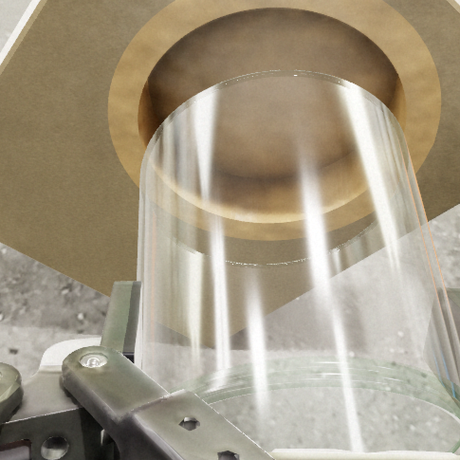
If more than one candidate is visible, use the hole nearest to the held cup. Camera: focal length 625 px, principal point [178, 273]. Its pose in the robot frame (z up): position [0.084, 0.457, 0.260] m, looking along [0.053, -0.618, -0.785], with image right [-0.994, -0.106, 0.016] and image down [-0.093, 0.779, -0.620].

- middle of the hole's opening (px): [268, 132]
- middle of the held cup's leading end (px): [270, 181]
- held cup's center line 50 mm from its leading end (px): [285, 314]
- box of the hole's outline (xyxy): [137, 8, 405, 223]
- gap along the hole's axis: 14.4 mm
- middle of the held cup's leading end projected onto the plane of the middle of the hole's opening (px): [271, 151]
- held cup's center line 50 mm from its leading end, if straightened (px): [268, 313]

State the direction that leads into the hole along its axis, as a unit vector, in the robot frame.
[0.00, -1.00, 0.00]

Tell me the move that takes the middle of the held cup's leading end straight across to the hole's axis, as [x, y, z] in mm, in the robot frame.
[2.1, 0.0, 7.4]

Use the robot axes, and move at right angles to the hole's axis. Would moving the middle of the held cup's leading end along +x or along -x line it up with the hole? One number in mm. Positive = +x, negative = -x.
2.1

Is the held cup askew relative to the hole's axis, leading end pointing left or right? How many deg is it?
left, 5.2 degrees

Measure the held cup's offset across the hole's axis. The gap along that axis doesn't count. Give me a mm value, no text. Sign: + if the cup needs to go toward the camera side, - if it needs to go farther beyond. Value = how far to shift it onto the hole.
7.5

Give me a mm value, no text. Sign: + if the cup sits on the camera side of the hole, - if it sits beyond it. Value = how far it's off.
-7.5

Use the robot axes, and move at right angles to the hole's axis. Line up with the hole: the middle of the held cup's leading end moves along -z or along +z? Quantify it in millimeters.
+z, 7.4 mm
